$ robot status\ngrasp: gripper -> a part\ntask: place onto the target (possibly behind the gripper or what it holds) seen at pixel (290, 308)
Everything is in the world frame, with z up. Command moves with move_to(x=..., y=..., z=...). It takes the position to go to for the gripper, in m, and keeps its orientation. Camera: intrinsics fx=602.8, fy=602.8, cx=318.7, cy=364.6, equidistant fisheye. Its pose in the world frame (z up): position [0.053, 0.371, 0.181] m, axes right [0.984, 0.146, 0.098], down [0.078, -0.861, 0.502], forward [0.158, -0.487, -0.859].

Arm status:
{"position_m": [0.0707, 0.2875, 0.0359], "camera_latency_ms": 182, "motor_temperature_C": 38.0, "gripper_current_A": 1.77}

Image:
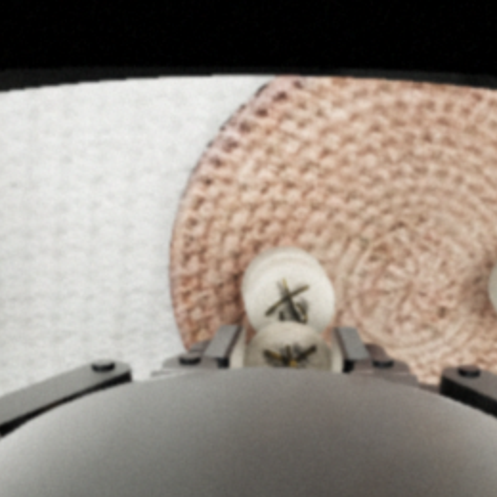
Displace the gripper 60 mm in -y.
move_to(x=0.0707, y=0.2275, z=0.0359)
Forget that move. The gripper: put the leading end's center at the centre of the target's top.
move_to(x=0.0699, y=0.3034, z=0.0315)
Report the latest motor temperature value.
38.0 C
